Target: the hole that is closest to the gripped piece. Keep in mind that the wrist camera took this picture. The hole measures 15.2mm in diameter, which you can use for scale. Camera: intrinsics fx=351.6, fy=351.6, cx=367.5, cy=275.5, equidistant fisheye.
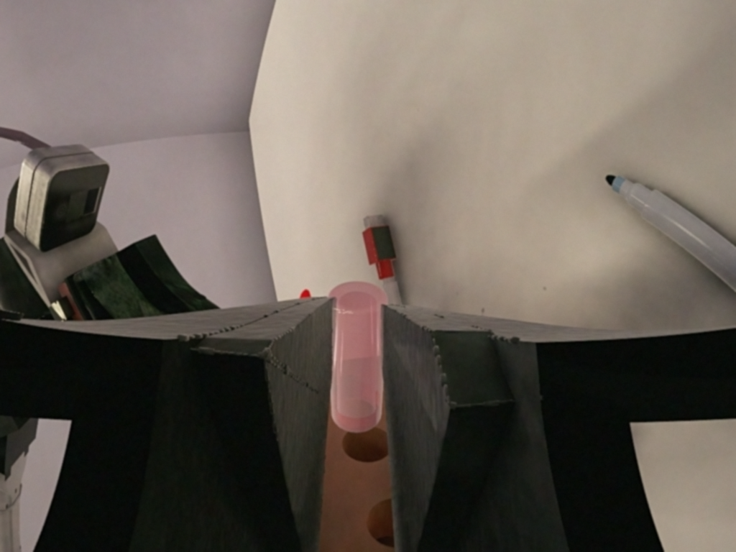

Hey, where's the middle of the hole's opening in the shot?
x=367, y=443
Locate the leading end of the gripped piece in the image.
x=356, y=413
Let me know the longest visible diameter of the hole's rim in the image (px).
51
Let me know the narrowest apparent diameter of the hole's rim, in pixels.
36
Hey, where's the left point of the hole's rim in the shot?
x=341, y=442
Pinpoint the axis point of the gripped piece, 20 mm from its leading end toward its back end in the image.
x=356, y=361
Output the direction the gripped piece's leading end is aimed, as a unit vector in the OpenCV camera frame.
[-0.03, 0.88, 0.48]
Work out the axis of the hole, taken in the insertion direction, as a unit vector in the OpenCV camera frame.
[-0.03, 0.93, 0.36]
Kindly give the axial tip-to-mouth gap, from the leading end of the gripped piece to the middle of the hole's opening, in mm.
13
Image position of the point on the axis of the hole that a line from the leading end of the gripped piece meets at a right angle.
x=368, y=413
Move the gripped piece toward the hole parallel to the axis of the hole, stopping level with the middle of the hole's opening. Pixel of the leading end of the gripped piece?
x=356, y=443
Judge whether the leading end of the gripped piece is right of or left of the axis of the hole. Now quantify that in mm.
3 mm left
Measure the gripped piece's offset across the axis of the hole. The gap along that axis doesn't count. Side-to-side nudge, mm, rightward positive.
3 mm
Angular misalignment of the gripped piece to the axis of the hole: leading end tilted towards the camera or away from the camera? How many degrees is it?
7 degrees away
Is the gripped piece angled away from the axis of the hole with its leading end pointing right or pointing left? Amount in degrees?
0 degrees
